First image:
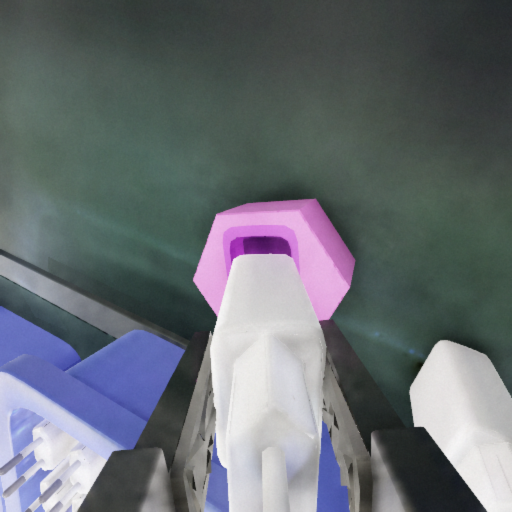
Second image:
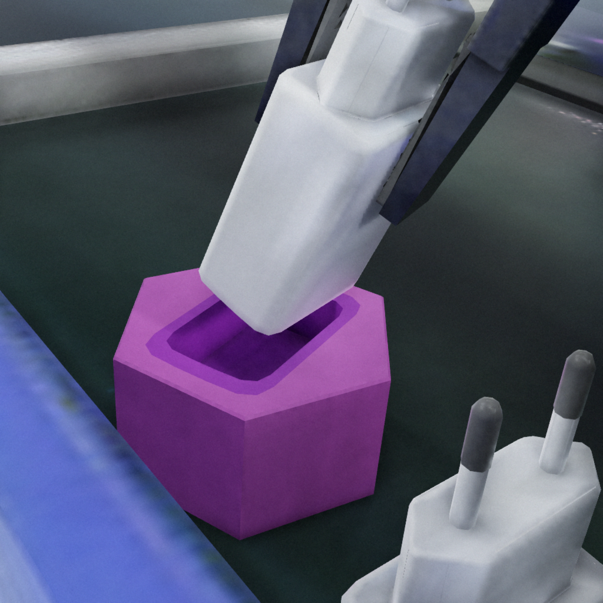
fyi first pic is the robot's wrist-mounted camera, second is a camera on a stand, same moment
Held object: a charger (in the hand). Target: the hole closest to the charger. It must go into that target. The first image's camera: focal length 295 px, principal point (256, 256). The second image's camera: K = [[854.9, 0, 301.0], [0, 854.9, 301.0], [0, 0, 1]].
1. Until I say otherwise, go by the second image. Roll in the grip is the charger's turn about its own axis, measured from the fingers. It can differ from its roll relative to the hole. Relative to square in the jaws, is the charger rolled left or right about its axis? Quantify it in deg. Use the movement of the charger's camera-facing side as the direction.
left, 5°
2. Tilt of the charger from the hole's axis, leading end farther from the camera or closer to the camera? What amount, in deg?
farther, 12°
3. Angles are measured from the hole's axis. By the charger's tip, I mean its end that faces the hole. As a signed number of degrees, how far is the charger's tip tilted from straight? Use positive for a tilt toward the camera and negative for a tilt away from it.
-12°
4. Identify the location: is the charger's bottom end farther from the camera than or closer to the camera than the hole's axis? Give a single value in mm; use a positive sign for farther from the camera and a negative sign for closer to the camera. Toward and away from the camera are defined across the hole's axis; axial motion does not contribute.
-4
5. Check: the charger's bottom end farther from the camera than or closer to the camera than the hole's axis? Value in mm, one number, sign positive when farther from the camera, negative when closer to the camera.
-4
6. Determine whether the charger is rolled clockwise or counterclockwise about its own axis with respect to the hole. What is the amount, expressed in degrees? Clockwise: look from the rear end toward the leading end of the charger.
clockwise, 5°
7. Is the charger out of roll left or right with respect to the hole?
left
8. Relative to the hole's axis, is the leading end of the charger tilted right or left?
left
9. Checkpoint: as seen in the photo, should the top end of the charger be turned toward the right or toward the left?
left
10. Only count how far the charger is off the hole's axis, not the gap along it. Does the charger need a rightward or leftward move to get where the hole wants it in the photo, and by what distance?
Leftward, 5 mm
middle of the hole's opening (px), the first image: (262, 284)
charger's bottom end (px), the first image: (263, 301)
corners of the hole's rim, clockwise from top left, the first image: (227, 236), (290, 235), (296, 330), (239, 324)
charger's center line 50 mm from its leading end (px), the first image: (267, 392)
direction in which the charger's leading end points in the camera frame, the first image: [0.00, -0.28, 0.96]
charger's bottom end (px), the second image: (280, 278)
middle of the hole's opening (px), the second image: (258, 323)
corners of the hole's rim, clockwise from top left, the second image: (156, 343), (260, 272), (350, 306), (255, 387)
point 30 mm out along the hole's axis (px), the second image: (263, 216)
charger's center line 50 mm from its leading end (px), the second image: (367, 106)
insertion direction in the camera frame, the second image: [-0.07, 0.85, 0.52]
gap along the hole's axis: 16 mm
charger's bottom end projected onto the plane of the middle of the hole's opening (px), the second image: (276, 333)
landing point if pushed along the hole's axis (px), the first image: (275, 286)
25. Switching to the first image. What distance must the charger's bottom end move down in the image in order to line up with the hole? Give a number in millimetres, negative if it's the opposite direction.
0
